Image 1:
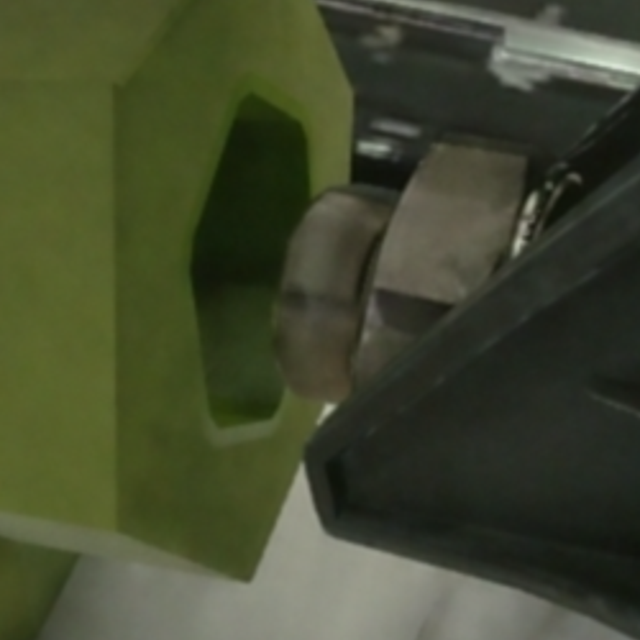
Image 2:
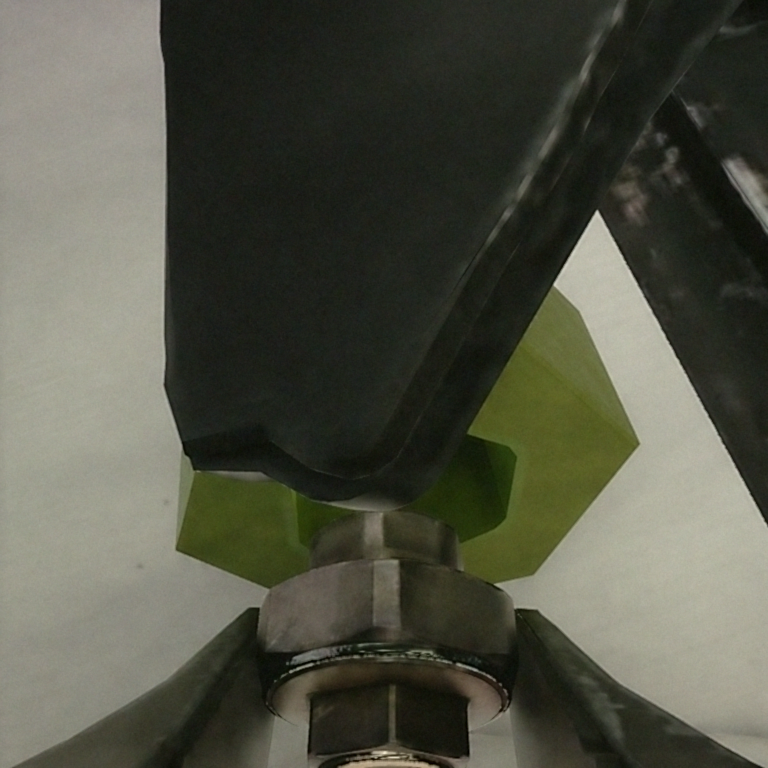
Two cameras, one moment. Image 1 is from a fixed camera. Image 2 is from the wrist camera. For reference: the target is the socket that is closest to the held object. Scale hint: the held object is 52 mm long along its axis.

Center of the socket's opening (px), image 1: [261, 267]
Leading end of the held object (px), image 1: [316, 286]
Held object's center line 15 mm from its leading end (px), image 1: [429, 312]
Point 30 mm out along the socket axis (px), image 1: [492, 288]
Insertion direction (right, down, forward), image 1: [-0.94, -0.12, 0.32]
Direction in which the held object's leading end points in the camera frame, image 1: [-0.89, -0.25, 0.39]
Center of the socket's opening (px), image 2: [404, 500]
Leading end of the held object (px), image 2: [387, 542]
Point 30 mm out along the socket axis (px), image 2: [431, 651]
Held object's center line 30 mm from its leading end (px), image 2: [386, 715]
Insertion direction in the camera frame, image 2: [-0.13, -0.71, 0.69]
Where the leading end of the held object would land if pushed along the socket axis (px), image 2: [381, 502]
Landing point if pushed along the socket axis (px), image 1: [249, 280]

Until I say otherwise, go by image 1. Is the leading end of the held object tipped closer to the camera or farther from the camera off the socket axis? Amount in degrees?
Farther, 5 degrees

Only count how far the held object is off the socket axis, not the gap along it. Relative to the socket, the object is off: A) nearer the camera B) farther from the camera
A

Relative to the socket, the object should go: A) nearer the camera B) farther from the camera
B

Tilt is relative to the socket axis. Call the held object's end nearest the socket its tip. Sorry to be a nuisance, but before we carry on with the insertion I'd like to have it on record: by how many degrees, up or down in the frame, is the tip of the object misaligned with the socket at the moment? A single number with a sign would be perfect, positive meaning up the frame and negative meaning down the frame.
+7°

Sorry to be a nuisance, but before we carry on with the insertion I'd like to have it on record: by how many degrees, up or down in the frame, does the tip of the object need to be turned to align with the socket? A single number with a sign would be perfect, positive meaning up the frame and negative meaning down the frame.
-7°

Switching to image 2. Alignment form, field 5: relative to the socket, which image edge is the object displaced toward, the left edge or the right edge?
Left edge

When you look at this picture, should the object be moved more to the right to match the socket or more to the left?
right
